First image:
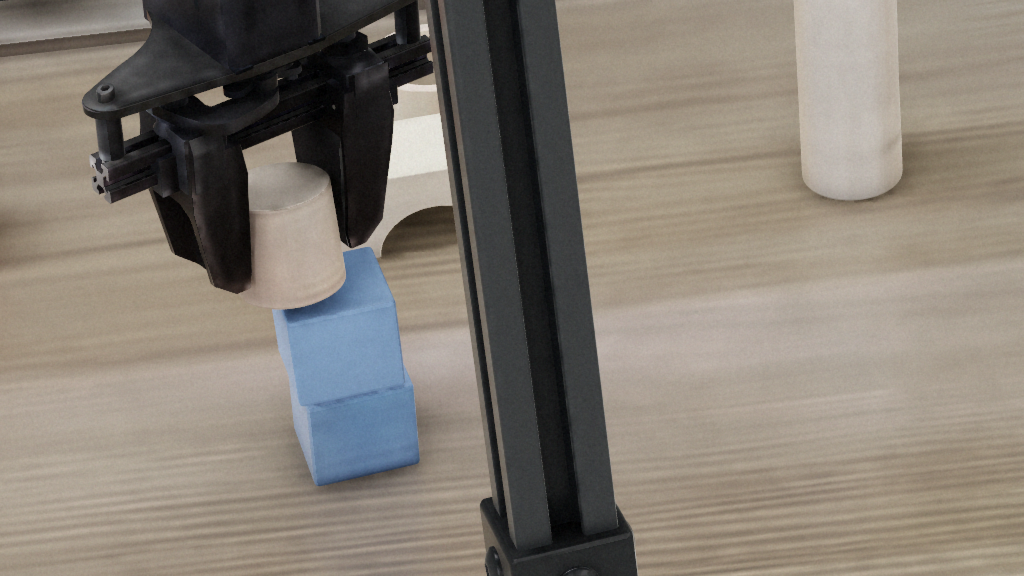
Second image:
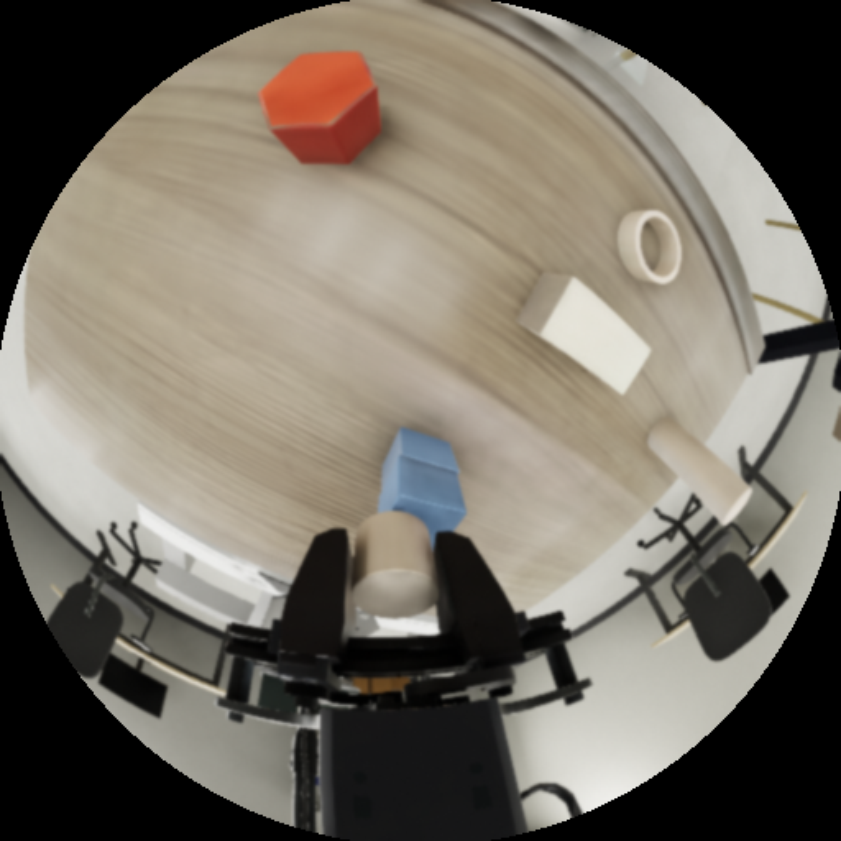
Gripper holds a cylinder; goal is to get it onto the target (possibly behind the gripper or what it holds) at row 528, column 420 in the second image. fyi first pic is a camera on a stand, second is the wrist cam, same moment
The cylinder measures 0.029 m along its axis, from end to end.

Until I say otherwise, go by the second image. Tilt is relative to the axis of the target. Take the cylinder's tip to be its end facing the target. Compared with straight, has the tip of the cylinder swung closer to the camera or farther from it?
farther
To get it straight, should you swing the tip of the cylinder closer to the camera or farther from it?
closer
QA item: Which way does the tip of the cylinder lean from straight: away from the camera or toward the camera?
The tip leans 8° away from the camera.
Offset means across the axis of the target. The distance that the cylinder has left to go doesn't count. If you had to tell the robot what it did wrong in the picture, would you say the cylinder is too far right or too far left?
I'd say it's too far left.
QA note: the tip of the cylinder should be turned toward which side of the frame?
Right
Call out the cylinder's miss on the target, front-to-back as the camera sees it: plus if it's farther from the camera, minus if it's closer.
-0.6 mm
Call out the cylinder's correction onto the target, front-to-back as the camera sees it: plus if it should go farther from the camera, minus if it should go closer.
+0.6 mm
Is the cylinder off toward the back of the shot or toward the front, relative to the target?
Toward the front
